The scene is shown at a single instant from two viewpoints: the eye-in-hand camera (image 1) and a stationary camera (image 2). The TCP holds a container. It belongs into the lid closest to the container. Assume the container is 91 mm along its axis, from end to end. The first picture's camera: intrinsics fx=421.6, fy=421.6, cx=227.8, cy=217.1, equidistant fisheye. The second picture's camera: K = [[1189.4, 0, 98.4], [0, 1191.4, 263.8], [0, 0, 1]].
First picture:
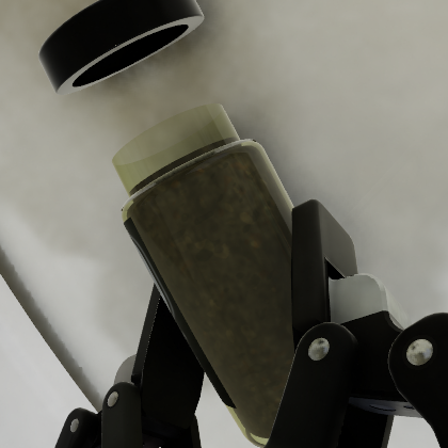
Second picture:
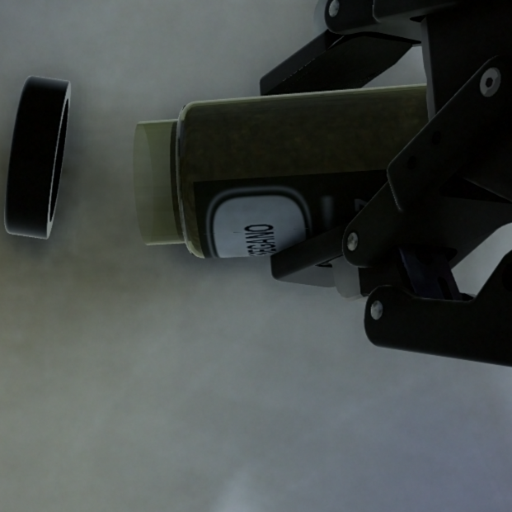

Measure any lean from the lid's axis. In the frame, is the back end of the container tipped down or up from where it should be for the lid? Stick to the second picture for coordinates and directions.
up

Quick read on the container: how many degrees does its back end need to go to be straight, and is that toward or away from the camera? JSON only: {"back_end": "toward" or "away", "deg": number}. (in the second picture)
{"back_end": "away", "deg": 10}

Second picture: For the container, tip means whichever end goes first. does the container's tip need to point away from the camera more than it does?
no
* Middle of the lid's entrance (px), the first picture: (130, 55)
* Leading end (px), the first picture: (167, 135)
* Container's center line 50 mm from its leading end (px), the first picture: (250, 293)
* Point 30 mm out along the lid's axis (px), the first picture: (180, 152)
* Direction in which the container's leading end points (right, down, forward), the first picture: [-0.46, -0.89, -0.03]
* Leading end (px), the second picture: (143, 183)
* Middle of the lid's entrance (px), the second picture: (59, 160)
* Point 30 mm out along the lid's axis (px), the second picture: (165, 175)
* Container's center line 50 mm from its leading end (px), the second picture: (324, 172)
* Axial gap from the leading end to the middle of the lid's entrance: 0.024 m
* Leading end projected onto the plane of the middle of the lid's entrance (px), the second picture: (57, 171)
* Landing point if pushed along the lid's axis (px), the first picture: (128, 58)

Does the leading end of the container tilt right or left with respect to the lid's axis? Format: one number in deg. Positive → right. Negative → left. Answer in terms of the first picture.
0
